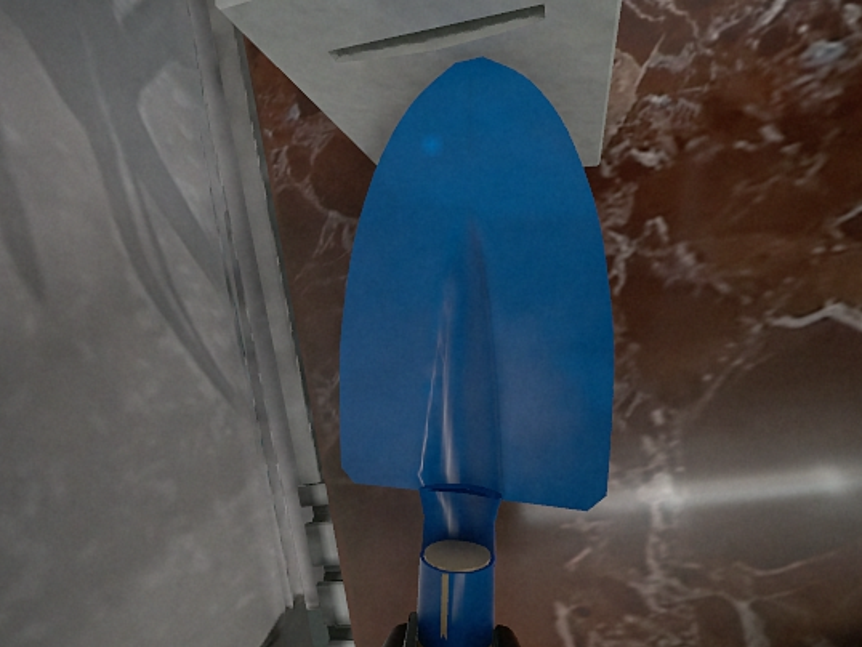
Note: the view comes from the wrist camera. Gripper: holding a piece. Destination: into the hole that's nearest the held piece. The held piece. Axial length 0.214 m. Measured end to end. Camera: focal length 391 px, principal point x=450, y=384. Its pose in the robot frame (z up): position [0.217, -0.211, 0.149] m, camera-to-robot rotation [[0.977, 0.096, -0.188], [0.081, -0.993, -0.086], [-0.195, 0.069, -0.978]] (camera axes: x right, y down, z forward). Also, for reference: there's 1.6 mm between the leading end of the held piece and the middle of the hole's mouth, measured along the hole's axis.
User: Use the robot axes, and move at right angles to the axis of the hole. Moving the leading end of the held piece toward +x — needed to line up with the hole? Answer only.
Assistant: no

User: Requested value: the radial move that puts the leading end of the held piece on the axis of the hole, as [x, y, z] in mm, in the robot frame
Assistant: [-7.3, -0.3, 4.7]

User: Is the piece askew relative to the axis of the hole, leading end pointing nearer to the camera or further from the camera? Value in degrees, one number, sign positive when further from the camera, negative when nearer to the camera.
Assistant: +2

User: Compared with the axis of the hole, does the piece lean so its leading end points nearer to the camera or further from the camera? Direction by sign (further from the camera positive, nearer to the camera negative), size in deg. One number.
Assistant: +2

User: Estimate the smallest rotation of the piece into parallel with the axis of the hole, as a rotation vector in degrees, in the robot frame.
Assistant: [1, 0, -2]

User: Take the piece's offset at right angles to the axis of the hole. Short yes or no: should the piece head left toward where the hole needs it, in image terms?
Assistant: Yes

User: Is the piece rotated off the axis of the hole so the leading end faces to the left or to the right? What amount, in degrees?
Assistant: 1° left

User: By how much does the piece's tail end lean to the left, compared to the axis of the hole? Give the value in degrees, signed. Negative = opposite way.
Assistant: -1

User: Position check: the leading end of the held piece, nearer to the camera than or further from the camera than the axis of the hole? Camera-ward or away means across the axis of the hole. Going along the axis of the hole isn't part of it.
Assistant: further

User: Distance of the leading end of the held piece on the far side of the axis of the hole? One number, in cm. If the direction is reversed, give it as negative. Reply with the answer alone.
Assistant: +0.3
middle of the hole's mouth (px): x=431, y=40
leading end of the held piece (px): x=469, y=61
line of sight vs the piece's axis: 53°
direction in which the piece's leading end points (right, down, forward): [0.02, -1.00, -0.05]
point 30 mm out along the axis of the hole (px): x=425, y=190
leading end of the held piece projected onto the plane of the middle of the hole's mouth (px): x=469, y=53
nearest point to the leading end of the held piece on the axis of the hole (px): x=430, y=48
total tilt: 2°
